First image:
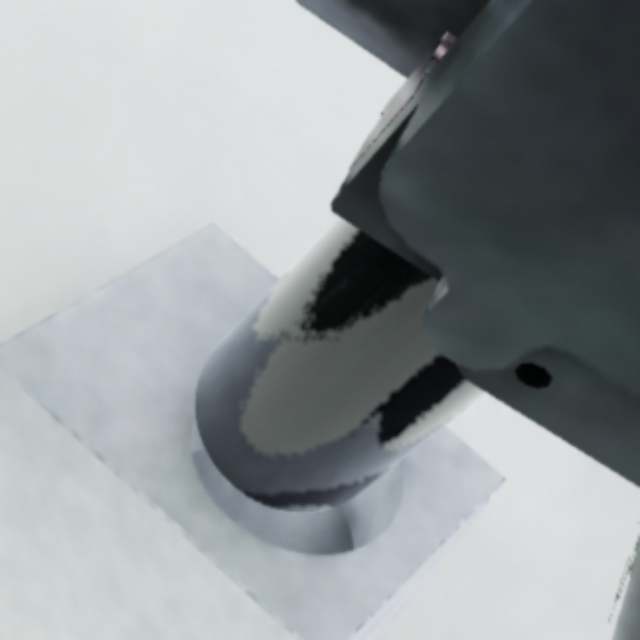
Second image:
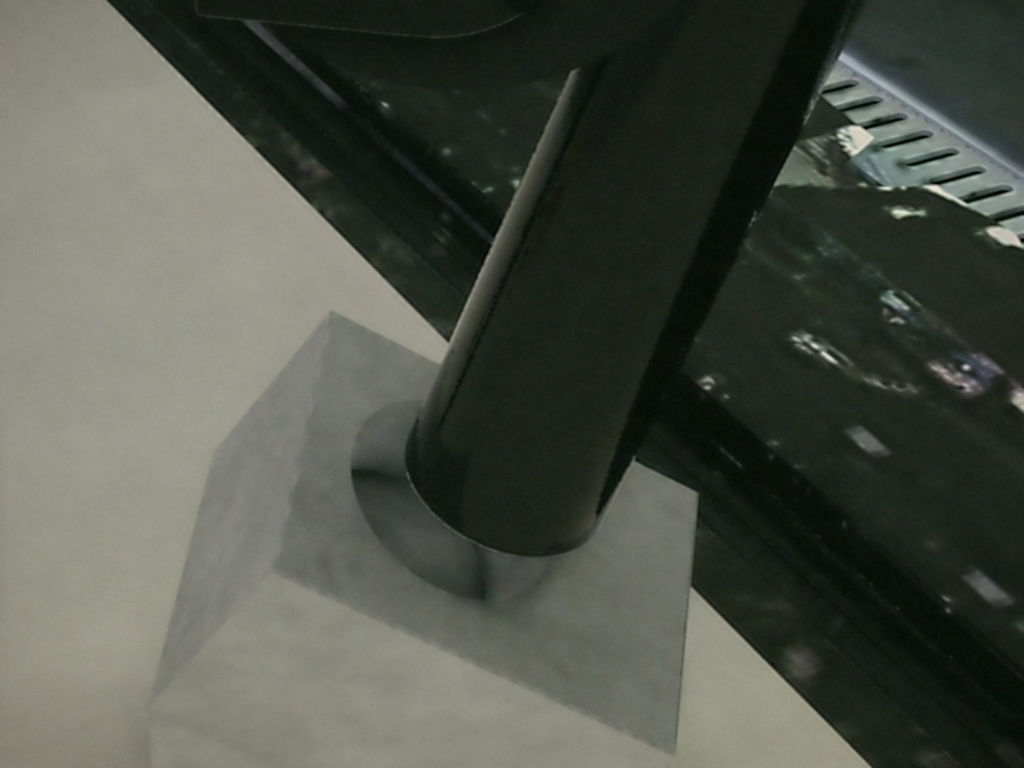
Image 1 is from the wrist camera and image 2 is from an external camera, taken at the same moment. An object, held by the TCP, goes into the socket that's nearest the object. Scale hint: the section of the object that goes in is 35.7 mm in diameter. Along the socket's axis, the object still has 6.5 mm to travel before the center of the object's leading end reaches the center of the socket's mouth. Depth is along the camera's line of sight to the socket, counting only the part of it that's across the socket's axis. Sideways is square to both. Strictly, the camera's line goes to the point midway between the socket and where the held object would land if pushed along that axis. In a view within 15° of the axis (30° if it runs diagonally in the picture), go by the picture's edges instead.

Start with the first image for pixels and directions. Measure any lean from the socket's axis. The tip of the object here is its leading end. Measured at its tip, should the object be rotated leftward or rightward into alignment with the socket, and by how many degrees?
Rightward, 9°

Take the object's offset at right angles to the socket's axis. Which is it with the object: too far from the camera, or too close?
Too far from the camera, 0.8 mm.

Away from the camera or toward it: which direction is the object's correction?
Toward the camera.

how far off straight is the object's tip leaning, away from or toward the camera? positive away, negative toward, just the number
+13°

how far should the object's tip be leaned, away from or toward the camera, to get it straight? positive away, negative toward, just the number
-13°

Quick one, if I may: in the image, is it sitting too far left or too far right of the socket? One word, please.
left

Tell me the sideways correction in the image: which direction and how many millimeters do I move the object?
Right, 5.4 mm
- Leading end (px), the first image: (289, 418)
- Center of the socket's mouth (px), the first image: (300, 459)
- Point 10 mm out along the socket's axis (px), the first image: (322, 424)
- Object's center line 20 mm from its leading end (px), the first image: (338, 373)
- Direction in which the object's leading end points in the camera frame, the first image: [-0.56, 0.48, 0.68]
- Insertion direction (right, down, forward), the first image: [-0.50, 0.69, 0.52]
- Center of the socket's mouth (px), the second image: (453, 497)
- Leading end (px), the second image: (500, 488)
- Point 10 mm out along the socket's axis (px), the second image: (483, 466)
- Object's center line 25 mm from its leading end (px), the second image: (553, 378)
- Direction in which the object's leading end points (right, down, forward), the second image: [-0.34, 0.74, 0.58]
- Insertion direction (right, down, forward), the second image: [-0.51, 0.55, 0.66]
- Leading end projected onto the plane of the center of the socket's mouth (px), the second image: (481, 508)
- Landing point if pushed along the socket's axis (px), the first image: (275, 440)
